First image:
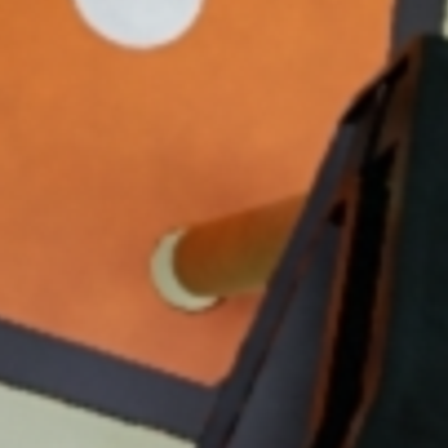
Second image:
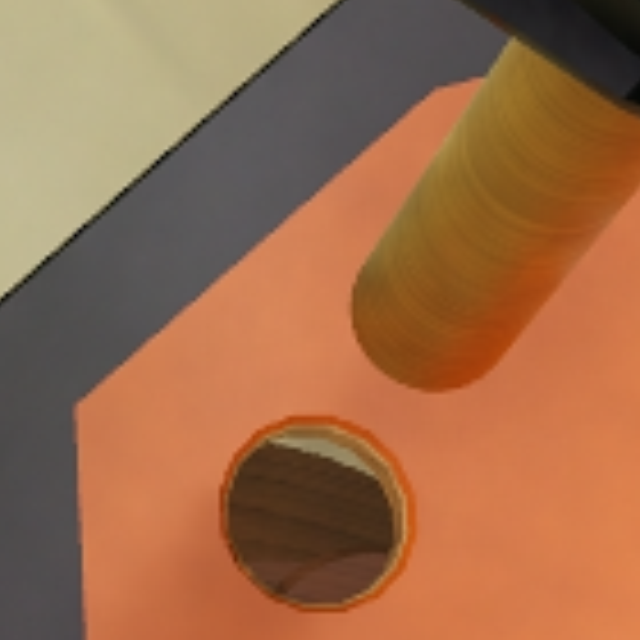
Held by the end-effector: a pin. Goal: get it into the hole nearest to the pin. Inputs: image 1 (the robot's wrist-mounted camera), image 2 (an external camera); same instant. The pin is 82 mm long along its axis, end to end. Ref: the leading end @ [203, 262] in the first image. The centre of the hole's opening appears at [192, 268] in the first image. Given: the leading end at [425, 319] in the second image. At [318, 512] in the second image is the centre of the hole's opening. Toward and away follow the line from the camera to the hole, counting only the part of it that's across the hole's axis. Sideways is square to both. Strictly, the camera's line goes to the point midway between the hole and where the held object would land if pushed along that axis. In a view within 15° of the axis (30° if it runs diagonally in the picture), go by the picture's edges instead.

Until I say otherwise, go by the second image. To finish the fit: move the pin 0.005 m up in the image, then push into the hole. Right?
Not yet. That move goes the wrong way. Swing the pin's tail end 5 deg right, pivoting on its leading end. Shift the pin 0.005 m down in the image. Then guide it straight in.
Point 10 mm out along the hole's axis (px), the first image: [214, 256]
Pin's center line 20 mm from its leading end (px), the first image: [262, 247]
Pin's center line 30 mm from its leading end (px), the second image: [564, 129]
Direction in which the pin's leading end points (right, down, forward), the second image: [-0.13, 0.23, 0.96]
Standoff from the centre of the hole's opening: 0.021 m
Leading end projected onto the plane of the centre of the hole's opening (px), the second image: [316, 426]
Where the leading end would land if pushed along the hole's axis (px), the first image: [159, 287]
